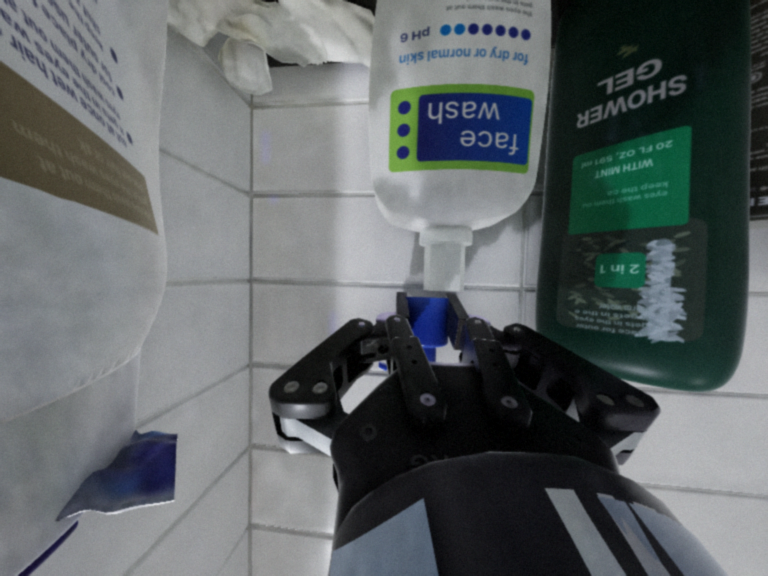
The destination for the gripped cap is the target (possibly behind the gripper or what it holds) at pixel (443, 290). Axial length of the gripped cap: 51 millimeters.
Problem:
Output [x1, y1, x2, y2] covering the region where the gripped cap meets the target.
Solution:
[380, 260, 500, 380]
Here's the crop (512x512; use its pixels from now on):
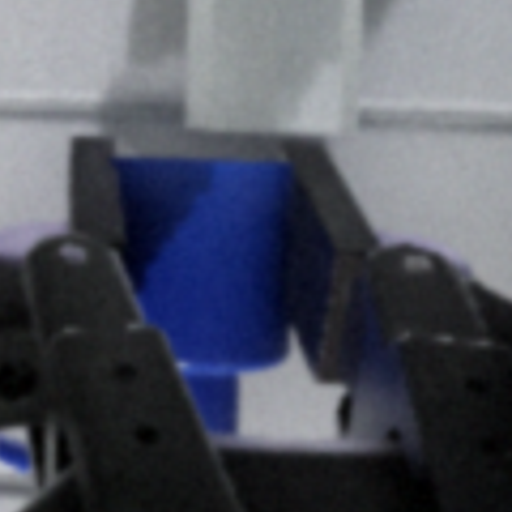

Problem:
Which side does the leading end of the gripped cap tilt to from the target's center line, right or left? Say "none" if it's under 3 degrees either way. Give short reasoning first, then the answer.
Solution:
Leading end at (198,159)
30 mm back along its center line: (194,349)
If it were straight, that would be at (192,346)
The difference has a component of 2.6 px right
At about 6.38 px/mm, that's 2.6 / 6.38 = 0.4 mm
Its back end leans asin(0.4 / 30) = 1° that way, so its leading end points left
Answer: none

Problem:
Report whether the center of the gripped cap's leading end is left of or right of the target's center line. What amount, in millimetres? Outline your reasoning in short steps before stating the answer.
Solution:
Leading end at (198,159), target at (270,129)
Gap along the axis ≈ 5.4 mm
Pushed straight on, it lands at (199,125)
Its miss has a component of 70.7 px left
Scale that way ≈ 6.6 px/mm
Offset = 70.7 / 6.6 = 10.7 mm
Answer: 10.7 mm left

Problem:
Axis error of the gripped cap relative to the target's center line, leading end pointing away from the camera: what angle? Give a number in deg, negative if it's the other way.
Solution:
+4

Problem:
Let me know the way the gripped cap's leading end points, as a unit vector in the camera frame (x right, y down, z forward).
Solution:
[0.03, -1.00, 0.04]
